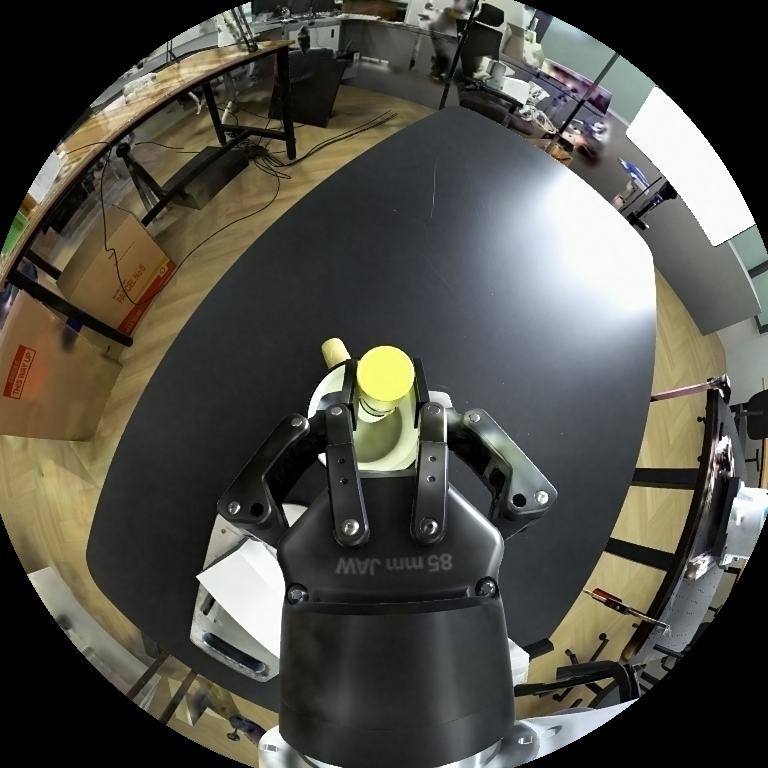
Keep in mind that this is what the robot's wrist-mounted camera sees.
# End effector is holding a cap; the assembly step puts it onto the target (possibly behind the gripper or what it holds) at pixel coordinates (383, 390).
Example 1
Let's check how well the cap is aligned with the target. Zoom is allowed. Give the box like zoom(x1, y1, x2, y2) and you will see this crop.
zoom(330, 340, 430, 440)
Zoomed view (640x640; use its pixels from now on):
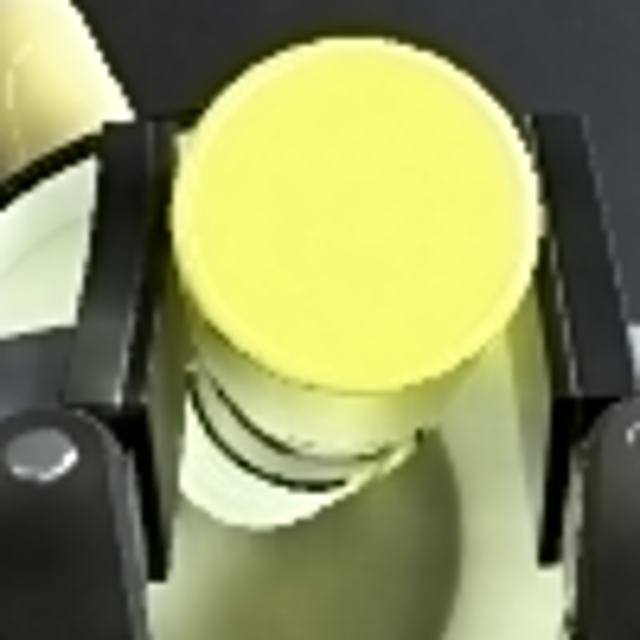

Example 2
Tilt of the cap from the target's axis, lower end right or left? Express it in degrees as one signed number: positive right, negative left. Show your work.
Lower end at (343, 292)
20 mm back along its center line: (351, 239)
If it were straight, that would be at (373, 251)
The difference has a component of 21.7 px left
At about 11.6 px/mm, that's 21.7 / 11.6 = 1.9 mm
Its top leans asin(1.9 / 20) = 5° that way, so its lower end points right
Answer: 5

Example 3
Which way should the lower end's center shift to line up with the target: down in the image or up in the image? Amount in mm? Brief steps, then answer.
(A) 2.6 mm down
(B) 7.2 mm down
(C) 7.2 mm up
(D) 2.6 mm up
Lower end at (343, 292), target at (342, 324)
Gap along the axis ≈ 3.3 mm
Pushed straight on, it lands at (339, 298)
Its miss has a component of 26.0 px up in the image
Scale that way ≈ 10.07 px/mm
Offset = 26.0 / 10.07 = 2.6 mm
Answer: A

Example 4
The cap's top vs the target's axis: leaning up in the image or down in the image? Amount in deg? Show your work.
Lower end at (343, 292)
20 mm back along its center line: (351, 239)
If it were straight, that would be at (373, 251)
The difference has a component of 11.3 px up in the image
At about 11.47 px/mm, that's 11.3 / 11.47 = 1.0 mm
Its top leans asin(1.0 / 20) = 3° that way, so its lower end points down in the image
Answer: Up, 3°
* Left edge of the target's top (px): (215, 321)
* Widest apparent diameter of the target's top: 253 px
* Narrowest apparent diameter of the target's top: 245 px
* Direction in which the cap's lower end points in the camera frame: [-0.04, 0.23, 0.97]
